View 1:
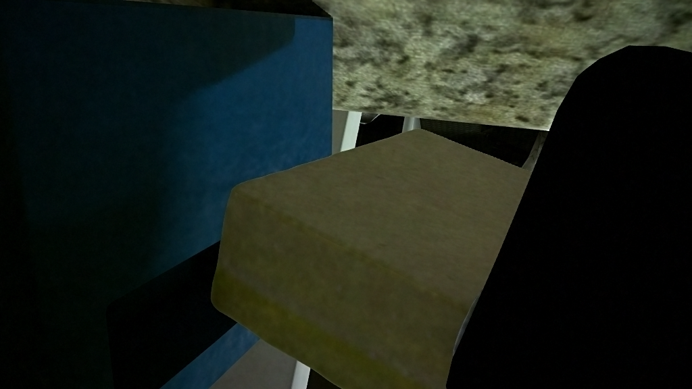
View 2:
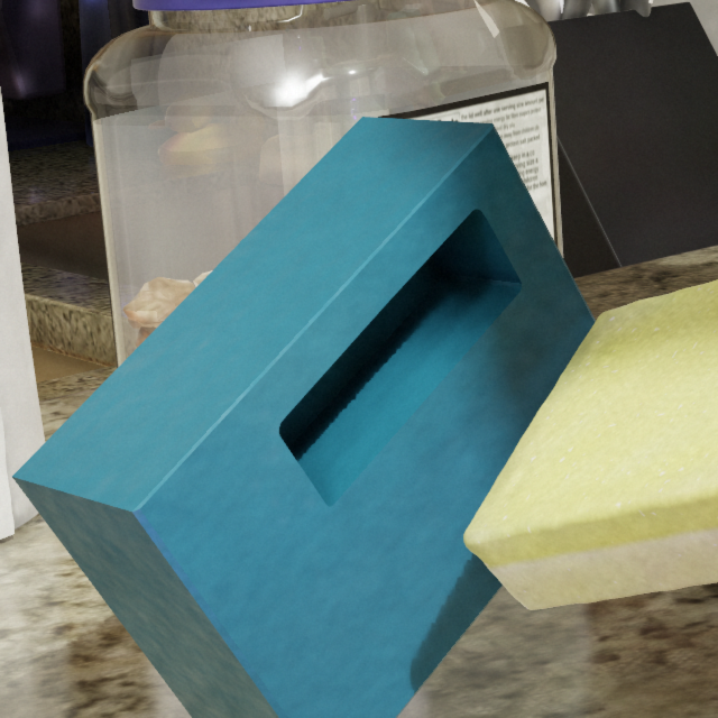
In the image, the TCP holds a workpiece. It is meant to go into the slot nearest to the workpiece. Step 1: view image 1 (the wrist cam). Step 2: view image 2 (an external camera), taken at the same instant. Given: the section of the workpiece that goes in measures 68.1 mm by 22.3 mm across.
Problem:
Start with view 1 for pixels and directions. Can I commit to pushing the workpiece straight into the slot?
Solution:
Not yet. Tilt the workpiece's back end 18 deg toward the top of the picture and 3 deg to the far side, pivoting on its leading end. Shift the workpiece 0.0231 m toward the bottom of the picture and 0.0125 m to the far side. Then guide it straight in.
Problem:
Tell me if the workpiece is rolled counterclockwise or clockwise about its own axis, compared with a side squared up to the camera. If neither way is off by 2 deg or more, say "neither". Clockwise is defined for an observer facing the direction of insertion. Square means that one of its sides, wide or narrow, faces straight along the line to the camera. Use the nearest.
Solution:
Counterclockwise
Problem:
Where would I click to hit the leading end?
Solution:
(329, 197)
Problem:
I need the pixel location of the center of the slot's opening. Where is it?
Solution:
(220, 289)
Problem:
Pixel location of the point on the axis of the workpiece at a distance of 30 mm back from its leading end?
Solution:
(467, 265)
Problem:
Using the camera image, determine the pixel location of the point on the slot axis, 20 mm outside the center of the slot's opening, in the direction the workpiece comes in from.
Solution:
(298, 304)
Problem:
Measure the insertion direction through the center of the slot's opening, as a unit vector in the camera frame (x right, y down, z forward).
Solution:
[-0.93, -0.11, 0.34]
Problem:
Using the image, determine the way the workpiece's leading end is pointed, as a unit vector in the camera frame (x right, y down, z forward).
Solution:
[-0.83, -0.40, 0.40]
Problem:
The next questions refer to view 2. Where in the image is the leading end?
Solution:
(560, 456)
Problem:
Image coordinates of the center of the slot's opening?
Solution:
(405, 353)
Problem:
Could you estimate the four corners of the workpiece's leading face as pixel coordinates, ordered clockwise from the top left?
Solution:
(597, 309), (658, 381), (521, 612), (453, 538)
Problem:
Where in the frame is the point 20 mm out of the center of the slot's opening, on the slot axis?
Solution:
(472, 365)
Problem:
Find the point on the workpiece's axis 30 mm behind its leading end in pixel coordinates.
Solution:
(666, 431)
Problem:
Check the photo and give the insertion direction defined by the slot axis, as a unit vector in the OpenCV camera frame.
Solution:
[-0.66, -0.12, 0.74]
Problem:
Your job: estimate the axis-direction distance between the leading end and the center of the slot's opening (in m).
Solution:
0.0282 m
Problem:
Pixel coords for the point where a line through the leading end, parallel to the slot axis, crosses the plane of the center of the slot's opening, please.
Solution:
(464, 436)
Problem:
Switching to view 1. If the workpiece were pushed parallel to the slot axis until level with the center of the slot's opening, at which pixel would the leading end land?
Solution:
(208, 182)
